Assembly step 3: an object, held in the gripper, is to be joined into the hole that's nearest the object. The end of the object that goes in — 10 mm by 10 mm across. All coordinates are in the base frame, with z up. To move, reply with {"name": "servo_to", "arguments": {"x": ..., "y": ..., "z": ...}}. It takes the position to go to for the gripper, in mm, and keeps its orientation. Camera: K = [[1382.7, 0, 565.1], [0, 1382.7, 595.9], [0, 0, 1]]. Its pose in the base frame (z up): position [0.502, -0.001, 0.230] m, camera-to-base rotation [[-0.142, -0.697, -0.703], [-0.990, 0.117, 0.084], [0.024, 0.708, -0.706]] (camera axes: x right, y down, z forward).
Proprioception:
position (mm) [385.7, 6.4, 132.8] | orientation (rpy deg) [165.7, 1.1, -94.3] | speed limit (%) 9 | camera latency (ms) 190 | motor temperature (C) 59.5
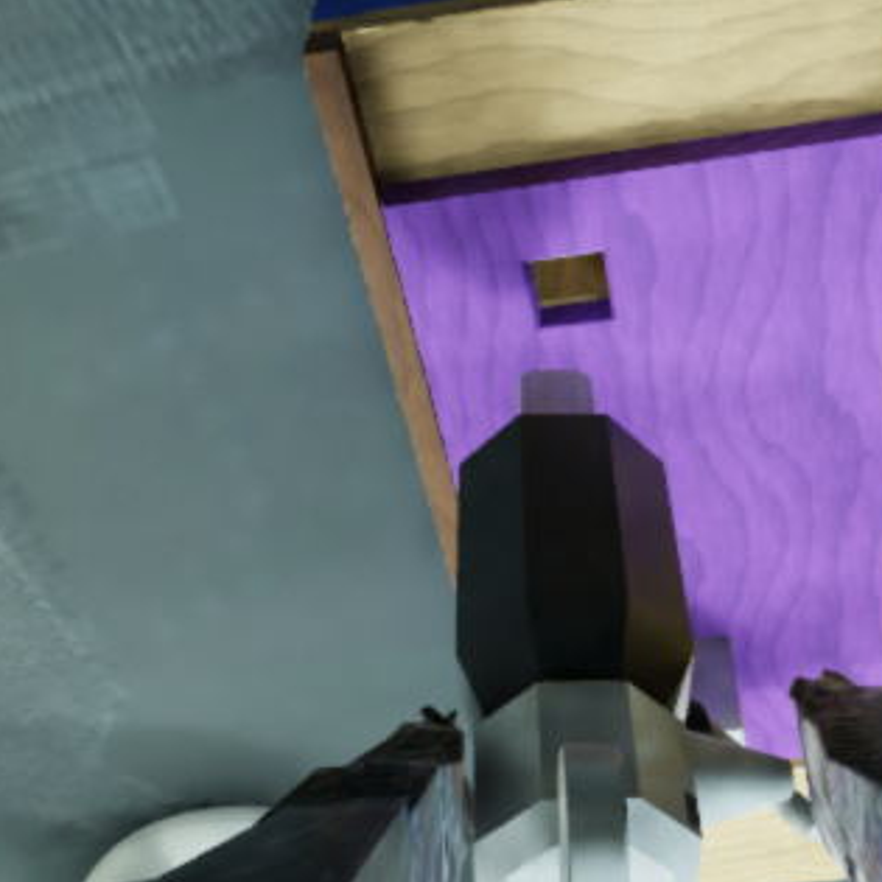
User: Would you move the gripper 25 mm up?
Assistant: {"name": "servo_to", "arguments": {"x": 385.7, "y": 6.4, "z": 157.8}}
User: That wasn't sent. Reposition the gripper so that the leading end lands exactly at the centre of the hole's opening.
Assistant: {"name": "servo_to", "arguments": {"x": 390.3, "y": 2.8, "z": 115.6}}
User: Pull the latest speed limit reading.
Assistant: 9%
